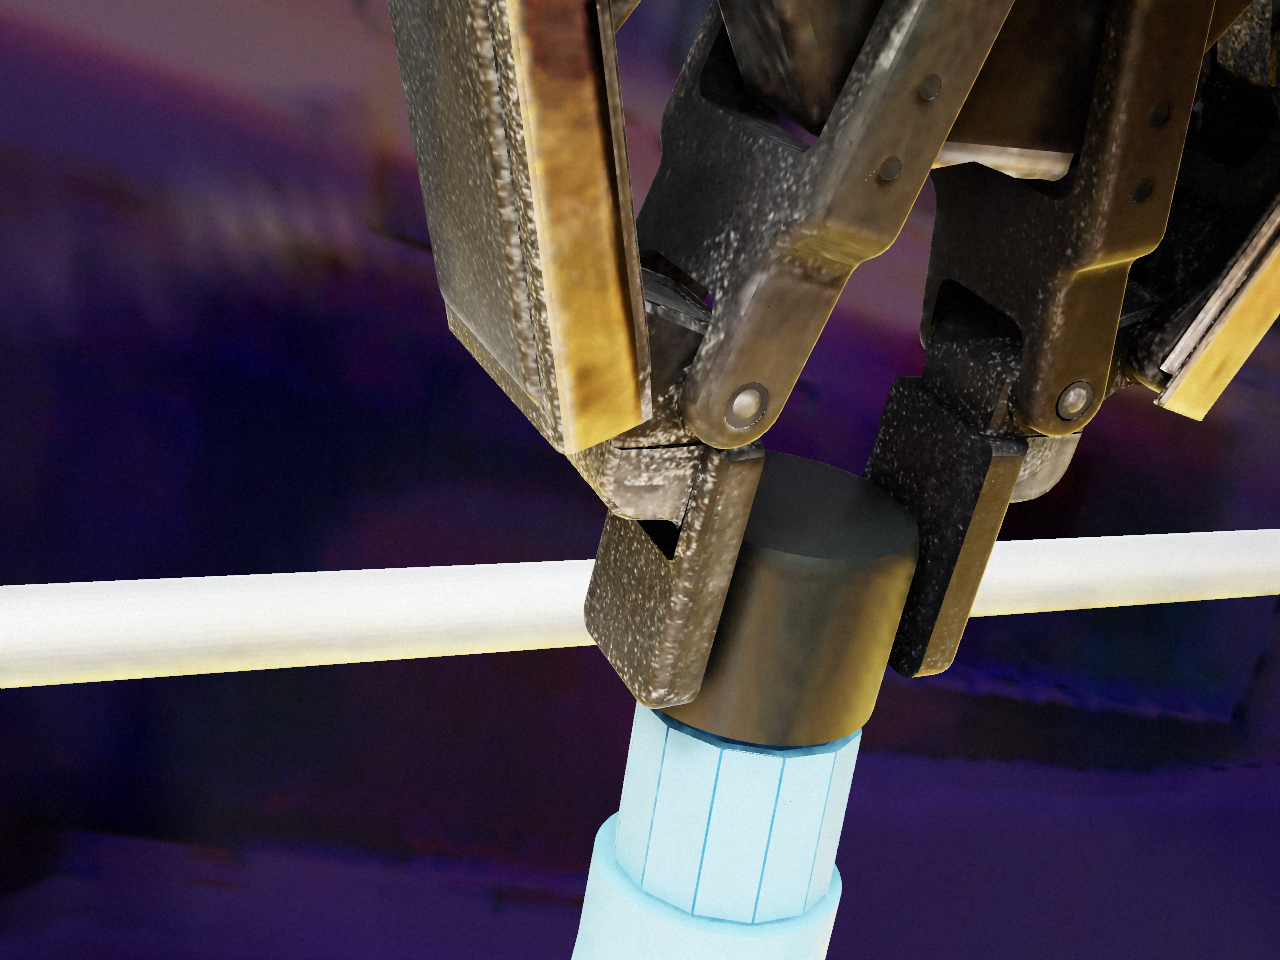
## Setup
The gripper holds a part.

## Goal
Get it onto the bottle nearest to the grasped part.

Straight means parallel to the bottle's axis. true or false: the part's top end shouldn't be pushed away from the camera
false
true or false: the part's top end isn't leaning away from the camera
true
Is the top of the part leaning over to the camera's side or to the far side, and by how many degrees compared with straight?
To the camera's side, 4 degrees.
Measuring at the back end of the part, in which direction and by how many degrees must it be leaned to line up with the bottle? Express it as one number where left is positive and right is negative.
+2°
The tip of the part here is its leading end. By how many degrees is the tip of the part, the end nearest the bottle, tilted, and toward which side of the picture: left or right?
2° to the left
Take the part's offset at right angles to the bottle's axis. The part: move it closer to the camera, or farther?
Closer
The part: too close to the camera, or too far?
Too far
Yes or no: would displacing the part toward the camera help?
Yes
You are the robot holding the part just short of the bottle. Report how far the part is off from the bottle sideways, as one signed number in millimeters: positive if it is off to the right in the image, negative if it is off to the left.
-1.6 mm
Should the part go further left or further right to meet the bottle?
right
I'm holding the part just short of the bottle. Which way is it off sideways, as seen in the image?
Left.
